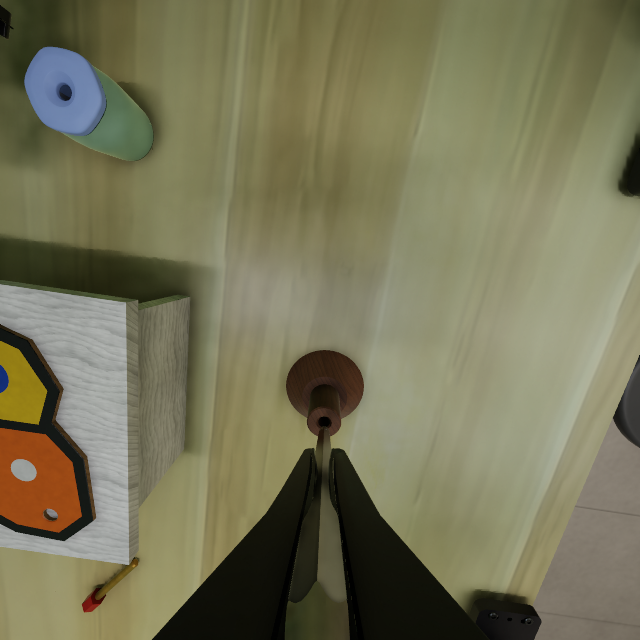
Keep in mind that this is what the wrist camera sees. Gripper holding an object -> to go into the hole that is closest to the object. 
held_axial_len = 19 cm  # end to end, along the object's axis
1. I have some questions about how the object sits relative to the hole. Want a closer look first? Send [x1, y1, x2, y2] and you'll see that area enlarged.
[270, 380, 370, 480]
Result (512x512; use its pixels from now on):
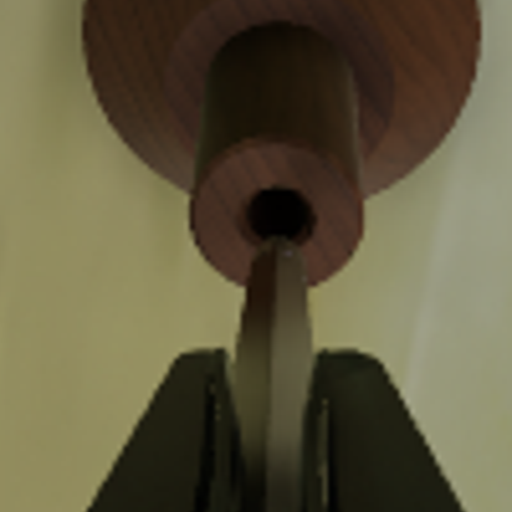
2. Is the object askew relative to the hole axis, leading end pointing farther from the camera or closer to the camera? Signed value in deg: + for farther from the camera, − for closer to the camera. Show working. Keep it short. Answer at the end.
If it were straight, the object would be seen about 34° from end-on
It's seen about 7° from end-on
Its rear end leans 34 - 7 = 27° closer to the camera, so its leading end points farther from the camera
Answer: 27
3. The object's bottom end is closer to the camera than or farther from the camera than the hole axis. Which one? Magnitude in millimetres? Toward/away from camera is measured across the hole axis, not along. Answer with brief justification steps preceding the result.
Leading end at (278, 260), hole at (276, 219)
Gap along the axis ≈ 5.6 mm
Pushed straight in, it lands at (278, 236)
Its miss has a component of 17.5 px farther from the camera
Scale that way ≈ 6.11 px/mm
Offset = 17.5 / 6.11 = 2.9 mm
Answer: Farther, 2.9 mm
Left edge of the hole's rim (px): (241, 218)
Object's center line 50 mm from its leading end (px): (276, 318)
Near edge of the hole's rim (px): (277, 187)
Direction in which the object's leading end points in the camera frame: [0.02, 0.27, 0.96]
